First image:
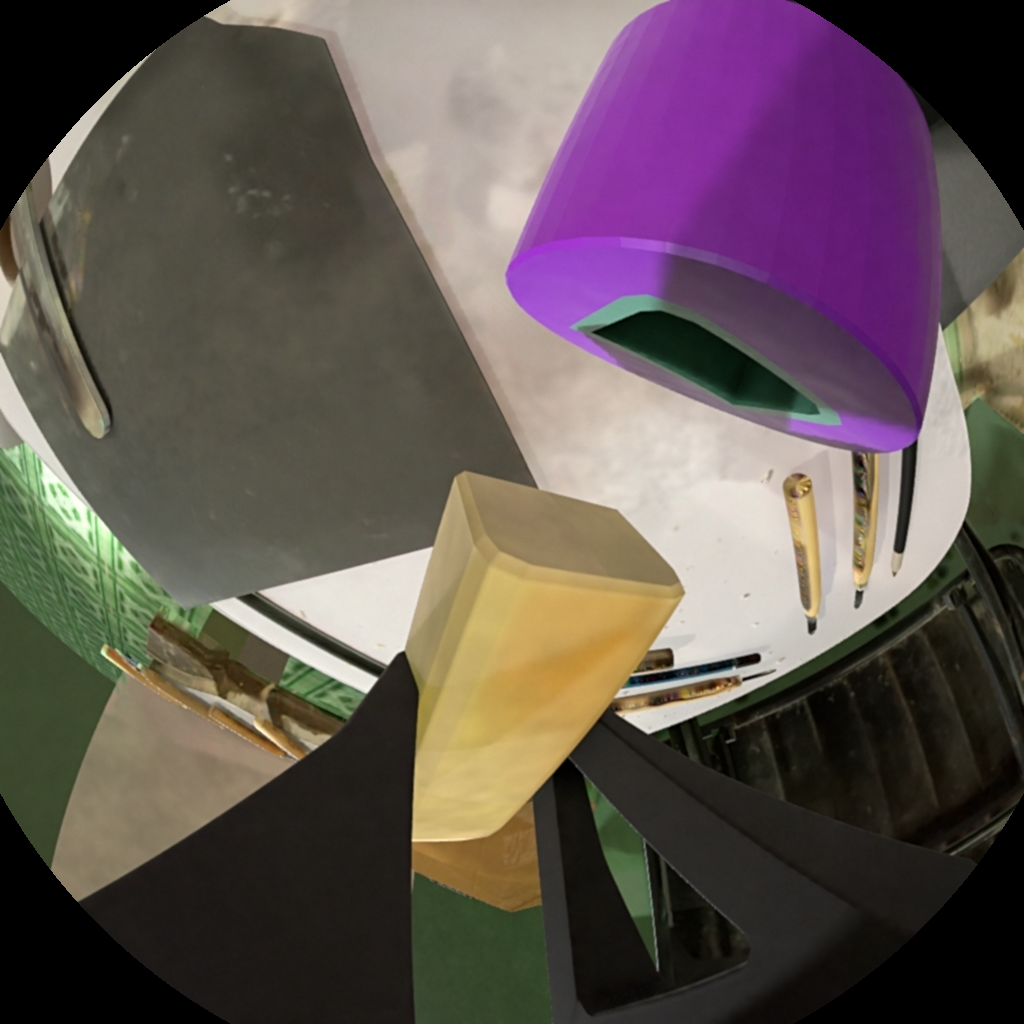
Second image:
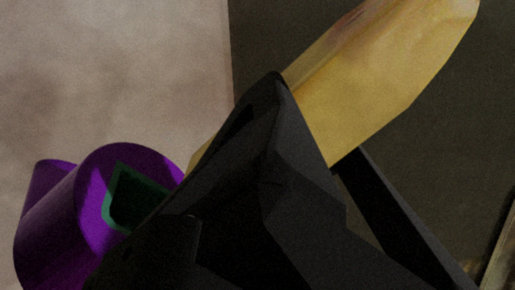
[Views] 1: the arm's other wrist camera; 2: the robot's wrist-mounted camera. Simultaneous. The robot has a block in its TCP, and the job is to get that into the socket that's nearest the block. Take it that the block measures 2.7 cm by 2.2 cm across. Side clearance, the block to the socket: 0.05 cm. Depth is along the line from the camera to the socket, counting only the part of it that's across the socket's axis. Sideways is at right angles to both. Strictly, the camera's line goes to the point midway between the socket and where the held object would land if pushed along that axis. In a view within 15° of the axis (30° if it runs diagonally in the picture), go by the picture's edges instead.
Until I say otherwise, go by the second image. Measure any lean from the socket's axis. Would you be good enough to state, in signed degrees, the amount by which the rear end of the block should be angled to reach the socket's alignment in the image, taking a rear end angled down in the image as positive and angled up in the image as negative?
+5°

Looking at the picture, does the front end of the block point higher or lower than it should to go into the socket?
lower

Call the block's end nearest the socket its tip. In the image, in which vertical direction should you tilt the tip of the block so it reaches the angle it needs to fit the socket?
Up

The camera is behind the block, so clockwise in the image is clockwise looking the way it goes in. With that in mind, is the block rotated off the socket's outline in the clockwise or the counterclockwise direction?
It's rotated off in the clockwise direction.

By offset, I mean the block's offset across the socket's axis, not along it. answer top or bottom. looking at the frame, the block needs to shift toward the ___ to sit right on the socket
top

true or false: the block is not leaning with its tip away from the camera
true

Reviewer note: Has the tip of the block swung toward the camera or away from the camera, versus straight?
The tip has swung 6° toward the camera.

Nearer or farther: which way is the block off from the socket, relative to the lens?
Farther

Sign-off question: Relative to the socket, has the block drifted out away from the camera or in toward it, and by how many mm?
Out away from the camera, 3.7 mm

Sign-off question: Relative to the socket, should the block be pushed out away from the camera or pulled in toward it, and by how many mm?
In toward the camera, 3.7 mm

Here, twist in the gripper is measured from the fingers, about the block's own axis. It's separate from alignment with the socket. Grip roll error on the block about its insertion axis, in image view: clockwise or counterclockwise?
clockwise

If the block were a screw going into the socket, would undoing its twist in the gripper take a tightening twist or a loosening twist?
It would take a loosening twist of 8 degrees.

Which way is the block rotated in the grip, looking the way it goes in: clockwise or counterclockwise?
clockwise
